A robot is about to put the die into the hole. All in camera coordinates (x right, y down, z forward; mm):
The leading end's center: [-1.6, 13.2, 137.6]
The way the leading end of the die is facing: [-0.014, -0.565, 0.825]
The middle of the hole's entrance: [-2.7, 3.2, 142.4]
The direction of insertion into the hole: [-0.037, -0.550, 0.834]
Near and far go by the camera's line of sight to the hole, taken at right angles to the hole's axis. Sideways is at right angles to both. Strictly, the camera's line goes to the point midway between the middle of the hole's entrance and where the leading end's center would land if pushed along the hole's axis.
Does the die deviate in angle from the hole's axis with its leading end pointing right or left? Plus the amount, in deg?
1° right
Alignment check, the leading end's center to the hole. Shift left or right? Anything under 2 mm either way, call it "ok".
ok
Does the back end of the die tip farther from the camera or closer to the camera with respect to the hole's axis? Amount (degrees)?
1° farther
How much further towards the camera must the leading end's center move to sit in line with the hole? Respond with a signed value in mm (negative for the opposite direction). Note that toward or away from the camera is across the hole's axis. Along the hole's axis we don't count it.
5.6
